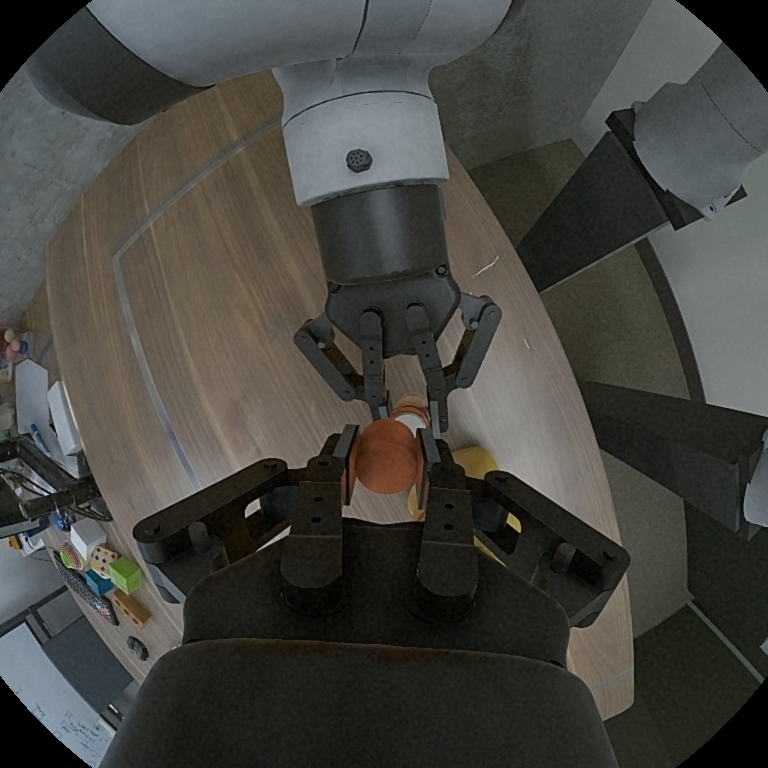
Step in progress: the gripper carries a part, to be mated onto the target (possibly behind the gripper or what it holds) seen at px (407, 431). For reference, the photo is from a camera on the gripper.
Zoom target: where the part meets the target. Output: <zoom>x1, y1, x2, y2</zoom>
<zoom>340, 370, 450, 480</zoom>
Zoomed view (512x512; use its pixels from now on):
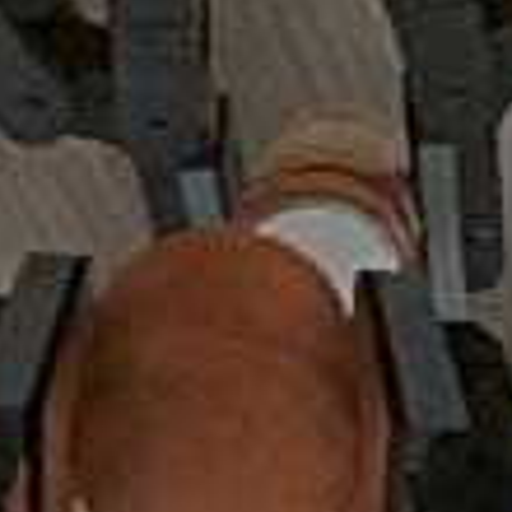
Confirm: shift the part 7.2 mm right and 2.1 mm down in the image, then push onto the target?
No. Tilt the part's rear end 6° left and 10° up in the image, pivoting on its leading end. Then make that move, and guide it straight on.
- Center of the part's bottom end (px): (221, 347)
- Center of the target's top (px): (312, 287)
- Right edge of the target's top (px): (401, 289)
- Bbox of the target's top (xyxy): [224, 201, 400, 372]
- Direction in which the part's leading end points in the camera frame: [0.03, -0.26, 0.97]
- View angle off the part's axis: 25°
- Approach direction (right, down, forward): [0.13, -0.09, 0.99]
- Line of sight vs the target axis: 14°
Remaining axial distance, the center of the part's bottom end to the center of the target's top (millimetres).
Can't tell exactly when looking along the axis: about 26 to 46 mm. A side view would help.
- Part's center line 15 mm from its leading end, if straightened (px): (201, 388)
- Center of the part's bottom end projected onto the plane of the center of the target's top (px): (256, 270)
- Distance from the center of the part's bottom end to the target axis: 7.5 mm
